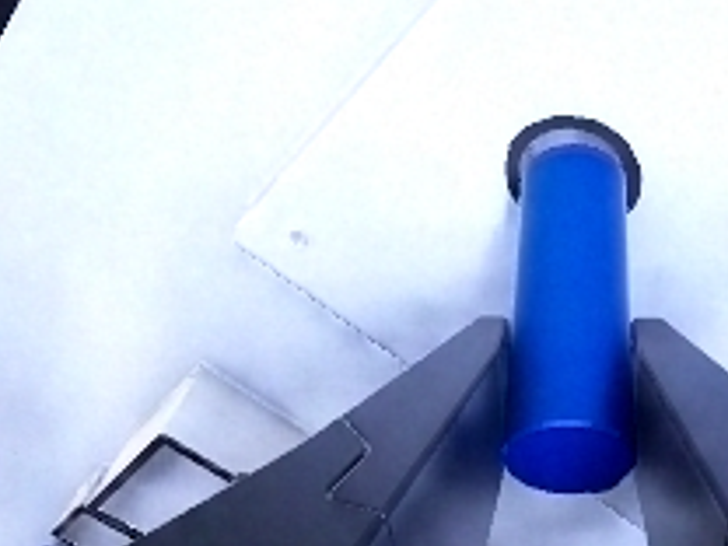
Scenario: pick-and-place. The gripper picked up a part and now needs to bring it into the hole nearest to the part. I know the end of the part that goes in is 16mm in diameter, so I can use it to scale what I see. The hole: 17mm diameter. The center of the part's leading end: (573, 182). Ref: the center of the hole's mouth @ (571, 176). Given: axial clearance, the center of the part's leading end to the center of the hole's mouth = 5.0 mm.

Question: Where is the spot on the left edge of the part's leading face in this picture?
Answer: (521, 175)

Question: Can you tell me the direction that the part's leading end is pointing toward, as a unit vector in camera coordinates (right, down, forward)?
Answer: [0.01, -0.75, 0.67]

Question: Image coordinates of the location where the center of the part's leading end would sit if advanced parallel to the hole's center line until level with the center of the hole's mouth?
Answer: (577, 165)

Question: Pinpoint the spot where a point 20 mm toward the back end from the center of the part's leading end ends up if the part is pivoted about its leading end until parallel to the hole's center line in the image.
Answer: (554, 262)

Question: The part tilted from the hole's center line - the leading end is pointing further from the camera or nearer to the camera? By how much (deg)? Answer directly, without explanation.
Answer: 7° nearer

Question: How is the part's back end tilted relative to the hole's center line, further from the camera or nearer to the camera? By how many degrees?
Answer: 7° further

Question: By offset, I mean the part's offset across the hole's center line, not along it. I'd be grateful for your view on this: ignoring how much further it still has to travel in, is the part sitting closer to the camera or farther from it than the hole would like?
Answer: closer

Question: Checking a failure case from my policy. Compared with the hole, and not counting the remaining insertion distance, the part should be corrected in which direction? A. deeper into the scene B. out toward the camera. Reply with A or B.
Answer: A

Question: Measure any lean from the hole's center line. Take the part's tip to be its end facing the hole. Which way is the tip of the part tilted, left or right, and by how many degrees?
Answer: Left, 9 degrees

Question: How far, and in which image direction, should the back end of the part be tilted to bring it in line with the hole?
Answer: 9° to the left
